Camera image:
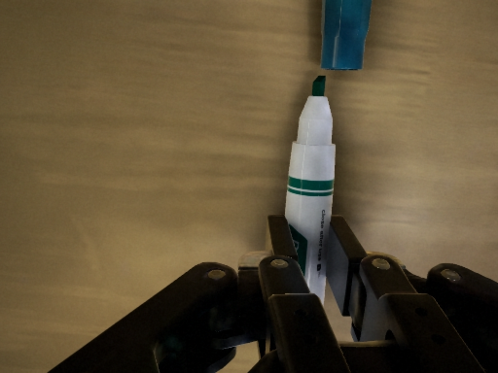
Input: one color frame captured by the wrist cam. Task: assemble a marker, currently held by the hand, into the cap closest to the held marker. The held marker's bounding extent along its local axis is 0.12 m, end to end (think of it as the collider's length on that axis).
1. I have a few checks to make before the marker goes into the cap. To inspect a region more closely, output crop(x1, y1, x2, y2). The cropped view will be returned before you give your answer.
crop(260, 30, 390, 160)
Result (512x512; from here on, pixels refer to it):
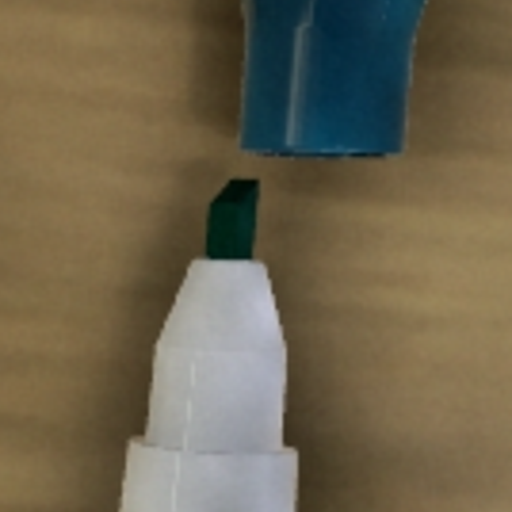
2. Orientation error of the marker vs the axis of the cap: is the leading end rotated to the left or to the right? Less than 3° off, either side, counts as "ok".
ok
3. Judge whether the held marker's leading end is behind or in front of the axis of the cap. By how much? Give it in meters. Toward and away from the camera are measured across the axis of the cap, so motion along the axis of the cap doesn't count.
Hard to tell from this view: somewhere between 0.0060 m in front and 0.0220 m behind. I'd look again from closer, or from another side.
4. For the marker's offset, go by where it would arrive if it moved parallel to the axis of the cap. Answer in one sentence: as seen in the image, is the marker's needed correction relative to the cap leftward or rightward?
Its needed correction is rightward.
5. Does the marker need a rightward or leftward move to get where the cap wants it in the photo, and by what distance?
Rightward, 7.0 mm
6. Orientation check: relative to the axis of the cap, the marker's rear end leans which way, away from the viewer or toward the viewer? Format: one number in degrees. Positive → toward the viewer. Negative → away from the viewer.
1
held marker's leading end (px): (239, 177)
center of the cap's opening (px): (320, 154)
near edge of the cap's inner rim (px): (322, 151)
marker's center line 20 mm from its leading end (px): (220, 396)
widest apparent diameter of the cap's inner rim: 147 px
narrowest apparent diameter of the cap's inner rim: 7 px
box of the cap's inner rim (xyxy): [246, 150, 394, 158]
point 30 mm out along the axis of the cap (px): (294, 486)
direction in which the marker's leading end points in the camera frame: [0.05, -0.98, -0.20]
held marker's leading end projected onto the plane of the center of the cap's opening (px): (241, 153)
